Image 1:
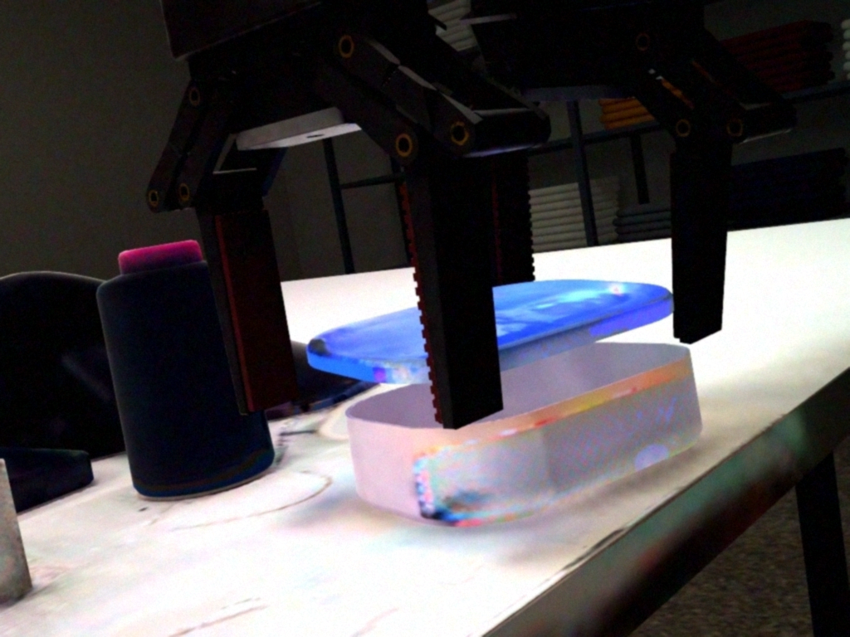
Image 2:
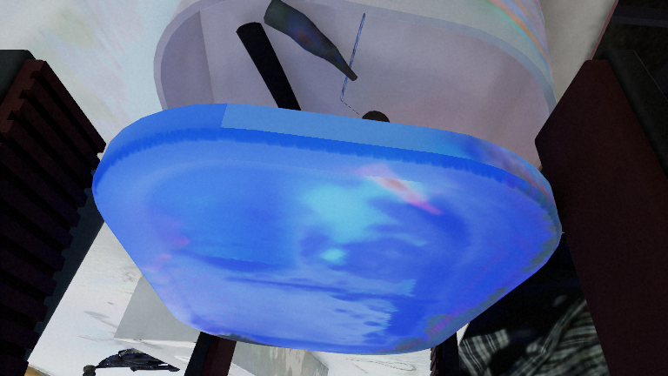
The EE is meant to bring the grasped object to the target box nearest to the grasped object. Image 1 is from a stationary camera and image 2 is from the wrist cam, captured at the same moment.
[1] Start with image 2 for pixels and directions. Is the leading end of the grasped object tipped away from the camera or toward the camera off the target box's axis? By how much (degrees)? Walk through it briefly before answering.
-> If it were straight, the grasped object would be seen about 68° from end-on
It's seen about 68° from end-on
Its rear end leans 68 - 68 = 0°
Answer: 0°
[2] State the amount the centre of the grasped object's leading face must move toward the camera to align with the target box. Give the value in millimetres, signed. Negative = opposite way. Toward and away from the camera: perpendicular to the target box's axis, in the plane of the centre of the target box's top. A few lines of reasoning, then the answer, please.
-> Image 2: leading end at [317, 275], target box at [333, 202]
Image 1: leading end at [493, 331], target box at [519, 378]
Let g be the gap along the axis, d the offset away from image 2's camera, and s the offset to the right in image 2
s ≈ -0.5 mm
In image 2 it looks 21.7 mm out along the axis: 0.84 g + 0.54 d = 21.7
In image 1 it looks -6.8 mm across the axis (right is positive): -0.76 d + 0.65 s = -6.8
Solving: g = 20.4 mm, d = 8.5 mm
Answer: +8.5
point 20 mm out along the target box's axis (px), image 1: [511, 327]
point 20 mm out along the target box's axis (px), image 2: [321, 262]
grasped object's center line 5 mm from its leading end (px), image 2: [315, 291]
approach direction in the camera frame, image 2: [0.15, -0.81, 0.56]
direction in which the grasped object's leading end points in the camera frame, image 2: [0.08, -0.83, 0.55]
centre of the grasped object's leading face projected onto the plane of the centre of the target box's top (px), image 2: [328, 215]
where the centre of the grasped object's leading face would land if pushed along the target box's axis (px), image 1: [501, 384]
